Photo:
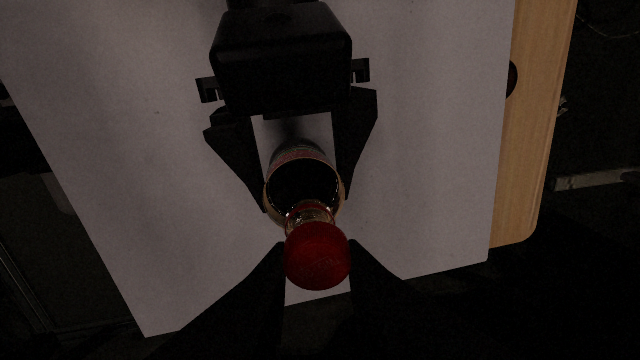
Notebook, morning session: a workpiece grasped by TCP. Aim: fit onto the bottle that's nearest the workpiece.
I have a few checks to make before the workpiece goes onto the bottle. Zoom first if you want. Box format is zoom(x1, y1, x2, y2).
zoom(240, 160, 380, 300)
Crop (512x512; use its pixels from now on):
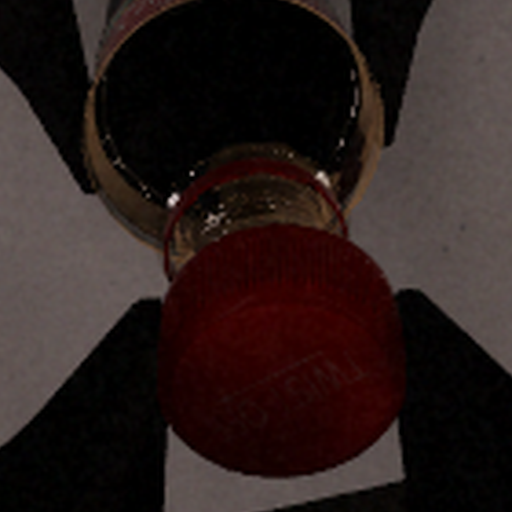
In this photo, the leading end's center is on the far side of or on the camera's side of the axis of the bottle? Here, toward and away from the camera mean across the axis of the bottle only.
Camera's side
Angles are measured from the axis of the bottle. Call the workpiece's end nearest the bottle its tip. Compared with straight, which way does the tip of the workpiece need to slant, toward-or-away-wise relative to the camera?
Away from the camera
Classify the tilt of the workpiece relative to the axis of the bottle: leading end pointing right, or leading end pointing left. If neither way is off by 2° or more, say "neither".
Right
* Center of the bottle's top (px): (265, 294)
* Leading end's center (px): (279, 320)
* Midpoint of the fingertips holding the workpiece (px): (280, 332)
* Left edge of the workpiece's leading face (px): (163, 337)
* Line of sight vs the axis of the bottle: 34°
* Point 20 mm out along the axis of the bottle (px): (281, 381)
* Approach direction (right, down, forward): [-0.13, -0.33, 0.93]
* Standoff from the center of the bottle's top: 19.4 mm
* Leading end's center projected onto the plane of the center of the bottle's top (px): (263, 243)
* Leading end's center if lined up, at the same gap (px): (280, 378)
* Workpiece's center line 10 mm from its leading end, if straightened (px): (290, 370)
